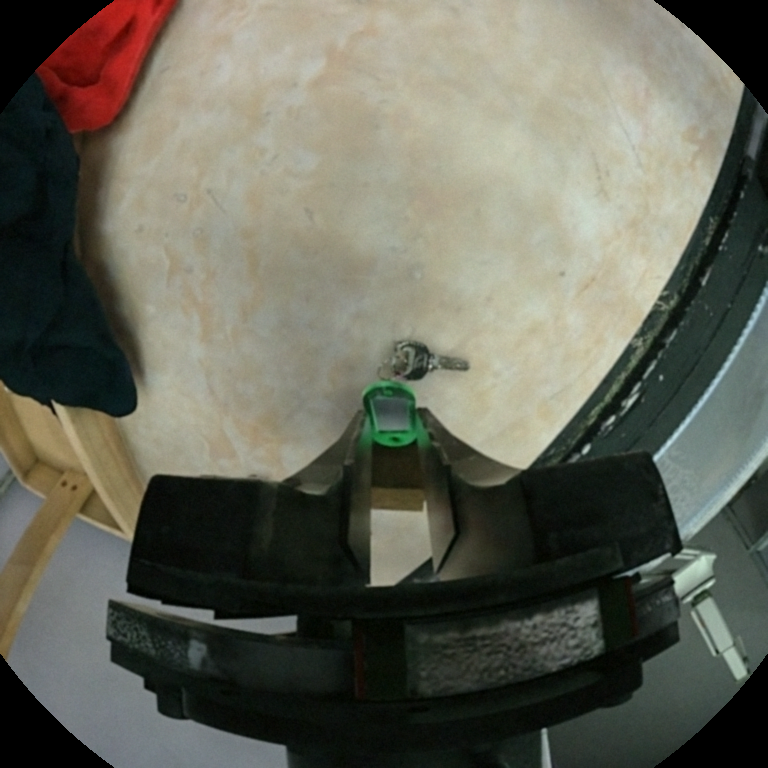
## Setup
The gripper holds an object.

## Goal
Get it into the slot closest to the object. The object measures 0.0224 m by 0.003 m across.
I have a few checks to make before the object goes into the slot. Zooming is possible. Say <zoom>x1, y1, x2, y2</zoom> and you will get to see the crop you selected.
<zoom>340, 360, 480, 500</zoom>
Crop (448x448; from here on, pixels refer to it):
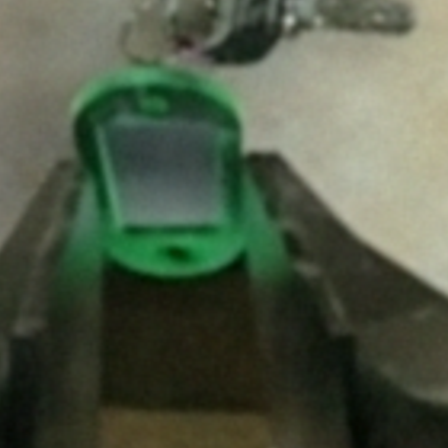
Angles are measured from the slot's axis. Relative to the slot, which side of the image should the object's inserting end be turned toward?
Left
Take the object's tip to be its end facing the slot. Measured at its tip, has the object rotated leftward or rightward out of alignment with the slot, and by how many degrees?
Rightward, 2°
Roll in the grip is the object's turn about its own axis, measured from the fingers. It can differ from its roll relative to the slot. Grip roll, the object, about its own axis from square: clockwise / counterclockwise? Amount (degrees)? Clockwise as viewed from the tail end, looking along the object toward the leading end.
Clockwise, 5 degrees
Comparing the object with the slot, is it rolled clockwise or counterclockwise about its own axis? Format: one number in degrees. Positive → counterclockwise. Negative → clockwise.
2
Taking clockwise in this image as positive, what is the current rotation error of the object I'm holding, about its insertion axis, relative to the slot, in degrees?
-2°
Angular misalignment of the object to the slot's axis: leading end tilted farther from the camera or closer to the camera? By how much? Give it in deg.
Farther, 1 degree
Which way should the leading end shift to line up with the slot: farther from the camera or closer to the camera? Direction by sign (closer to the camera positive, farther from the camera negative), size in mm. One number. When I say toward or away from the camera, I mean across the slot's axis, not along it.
-8.7
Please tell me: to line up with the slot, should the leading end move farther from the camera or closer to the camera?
Farther
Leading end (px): (177, 268)
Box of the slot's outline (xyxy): [106, 244, 245, 270]
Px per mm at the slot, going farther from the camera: 5.0
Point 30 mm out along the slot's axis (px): (167, 157)
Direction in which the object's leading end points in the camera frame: [0.10, 0.63, 0.77]
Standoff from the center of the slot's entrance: 11.7 mm
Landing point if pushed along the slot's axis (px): (180, 301)
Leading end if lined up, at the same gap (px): (173, 222)
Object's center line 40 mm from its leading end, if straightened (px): (165, 116)
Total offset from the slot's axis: 8.7 mm
